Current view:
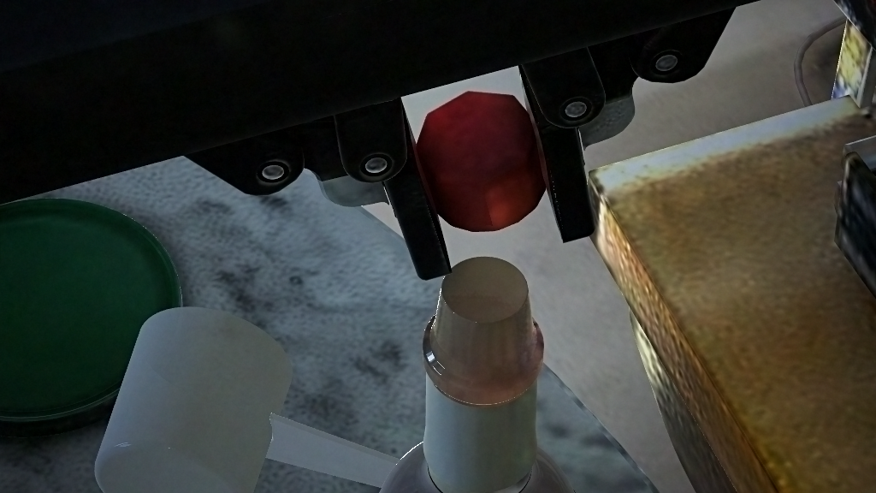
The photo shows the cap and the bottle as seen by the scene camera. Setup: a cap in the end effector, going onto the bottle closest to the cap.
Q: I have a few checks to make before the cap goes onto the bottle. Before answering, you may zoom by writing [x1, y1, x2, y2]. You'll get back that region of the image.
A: [330, 80, 680, 430]
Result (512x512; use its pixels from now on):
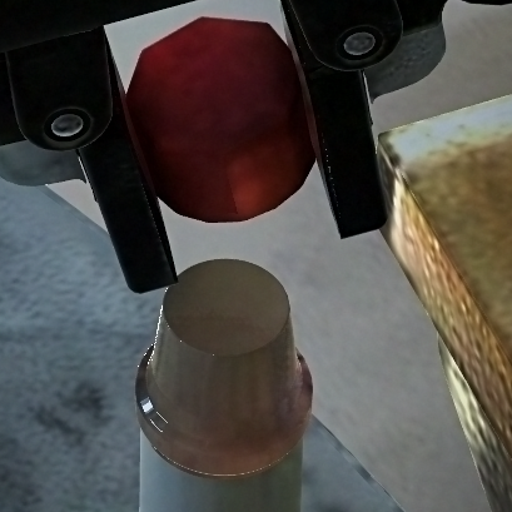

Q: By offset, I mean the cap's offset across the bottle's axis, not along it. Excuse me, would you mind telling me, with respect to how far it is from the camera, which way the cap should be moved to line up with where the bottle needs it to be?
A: Nearer the camera

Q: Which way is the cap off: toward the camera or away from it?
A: Away from the camera, 7.1 mm.

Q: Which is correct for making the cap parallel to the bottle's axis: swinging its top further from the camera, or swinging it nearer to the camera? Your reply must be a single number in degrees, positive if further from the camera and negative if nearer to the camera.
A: 4

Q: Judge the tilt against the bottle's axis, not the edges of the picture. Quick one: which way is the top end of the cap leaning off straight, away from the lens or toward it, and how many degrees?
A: Toward the lens, 4°

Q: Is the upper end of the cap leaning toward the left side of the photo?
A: Yes
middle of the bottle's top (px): x=226, y=306
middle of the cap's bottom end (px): x=230, y=151
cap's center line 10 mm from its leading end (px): x=218, y=106
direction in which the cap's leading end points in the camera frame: [0.18, 0.59, 0.79]
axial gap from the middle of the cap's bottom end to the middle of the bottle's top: 24.7 mm
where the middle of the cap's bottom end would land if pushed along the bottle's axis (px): x=226, y=267
